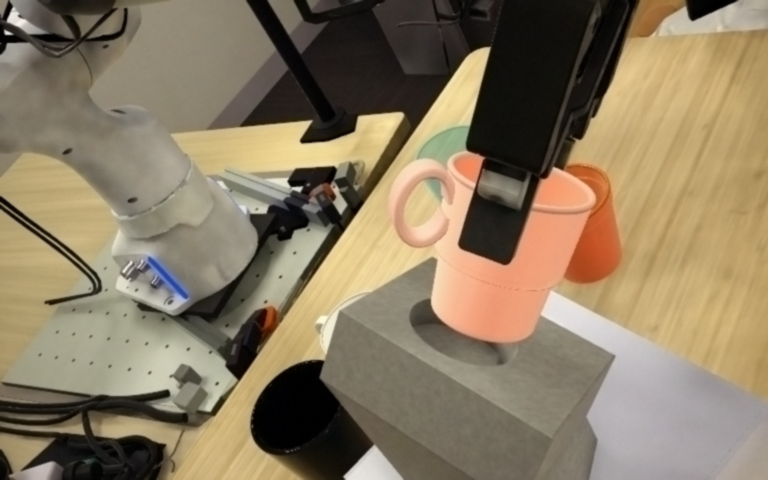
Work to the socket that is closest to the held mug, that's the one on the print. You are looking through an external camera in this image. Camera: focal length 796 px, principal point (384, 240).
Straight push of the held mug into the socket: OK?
No. Tilt the held mug's rear end 4° right, pivoting on its leading end. Shift the held mug 5.1 mm left. Then push it straight in.
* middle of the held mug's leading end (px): (481, 315)
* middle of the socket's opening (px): (463, 330)
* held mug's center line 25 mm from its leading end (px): (496, 266)
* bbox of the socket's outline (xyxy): [409, 298, 517, 365]
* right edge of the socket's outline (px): (517, 351)
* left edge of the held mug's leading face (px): (431, 299)
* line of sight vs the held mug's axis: 63°
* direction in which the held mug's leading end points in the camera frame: [-0.20, 0.89, 0.40]
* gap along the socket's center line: 10.3 mm
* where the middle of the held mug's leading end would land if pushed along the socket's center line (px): (474, 334)
